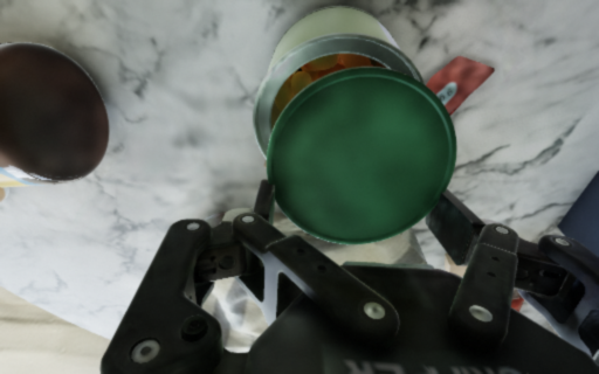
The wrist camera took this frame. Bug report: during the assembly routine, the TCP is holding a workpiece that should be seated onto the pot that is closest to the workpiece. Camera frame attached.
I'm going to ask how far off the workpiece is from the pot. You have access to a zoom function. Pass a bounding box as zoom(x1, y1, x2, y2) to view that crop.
zoom(220, 0, 540, 320)
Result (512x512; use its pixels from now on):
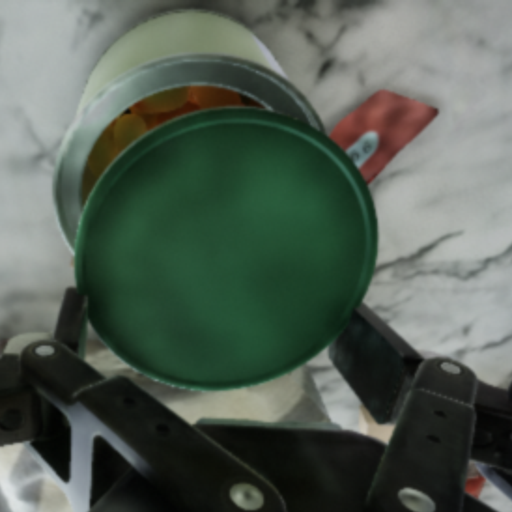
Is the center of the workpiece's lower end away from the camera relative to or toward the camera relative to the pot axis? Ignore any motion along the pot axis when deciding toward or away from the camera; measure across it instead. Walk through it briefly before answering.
Leading end at [221, 262], pot at [187, 204]
Gap along the axis ≈ 15.0 mm
Pushed straight on, it lands at [216, 235]
Its miss has a component of 35.4 px away from the camera
Scale that way ≈ 2.67 px/mm
Offset = 35.4 / 2.67 = 13.3 mm
=> away
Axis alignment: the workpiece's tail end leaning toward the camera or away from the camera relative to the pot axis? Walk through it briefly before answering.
Leading end at [221, 262]
10 mm back along its center line: [228, 275]
If it were straight, that would be at [225, 283]
The difference has a component of 5.8 px toward the camera
At about 2.7 px/mm, that's 5.8 / 2.7 = 2.1 mm
Its tail end leans asin(2.1 / 10) = 12° that way, so its leading end points away from the camera
=> toward
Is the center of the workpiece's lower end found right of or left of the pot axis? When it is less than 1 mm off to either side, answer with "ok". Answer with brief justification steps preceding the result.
Leading end at [221, 262], pot at [187, 204]
Gap along the axis ≈ 15.0 mm
Pushed straight on, it lands at [216, 235]
Its miss has a component of 24.3 px right
Scale that way ≈ 3.17 px/mm
Offset = 24.3 / 3.17 = 7.7 mm
=> right
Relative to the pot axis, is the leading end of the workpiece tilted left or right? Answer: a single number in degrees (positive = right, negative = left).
-7
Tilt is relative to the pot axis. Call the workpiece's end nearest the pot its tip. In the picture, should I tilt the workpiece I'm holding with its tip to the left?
No
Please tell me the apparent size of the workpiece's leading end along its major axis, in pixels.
300 px
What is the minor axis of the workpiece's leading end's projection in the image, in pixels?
268 px
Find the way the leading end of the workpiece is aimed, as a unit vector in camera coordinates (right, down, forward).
[-0.02, -0.46, 0.89]
